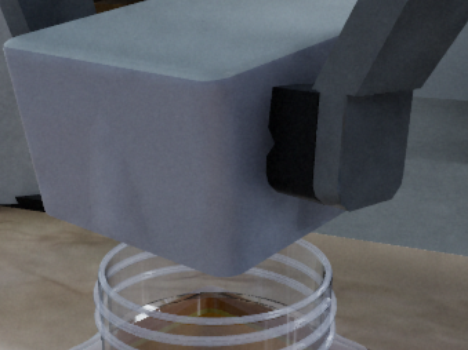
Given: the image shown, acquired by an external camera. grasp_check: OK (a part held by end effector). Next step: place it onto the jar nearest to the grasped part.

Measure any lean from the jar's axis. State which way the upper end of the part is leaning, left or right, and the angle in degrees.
Left, 4 degrees
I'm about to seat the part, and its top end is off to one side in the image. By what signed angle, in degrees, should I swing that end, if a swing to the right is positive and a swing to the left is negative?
4°
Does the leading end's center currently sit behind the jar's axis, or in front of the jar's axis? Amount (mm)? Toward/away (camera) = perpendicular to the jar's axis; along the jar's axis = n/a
0.1 mm in front
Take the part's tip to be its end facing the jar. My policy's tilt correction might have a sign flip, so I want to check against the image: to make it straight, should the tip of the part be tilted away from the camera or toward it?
The tip should be tilted toward the camera.
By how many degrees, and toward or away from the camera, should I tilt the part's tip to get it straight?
3 degrees, toward the camera.
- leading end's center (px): (217, 195)
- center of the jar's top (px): (214, 264)
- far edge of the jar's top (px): (214, 220)
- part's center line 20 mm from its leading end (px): (209, 98)
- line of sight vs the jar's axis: 65°
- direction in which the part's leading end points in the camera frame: [0.09, 0.90, 0.42]
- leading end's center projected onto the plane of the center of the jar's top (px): (218, 264)
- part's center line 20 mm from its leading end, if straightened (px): (217, 97)
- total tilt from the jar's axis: 5°
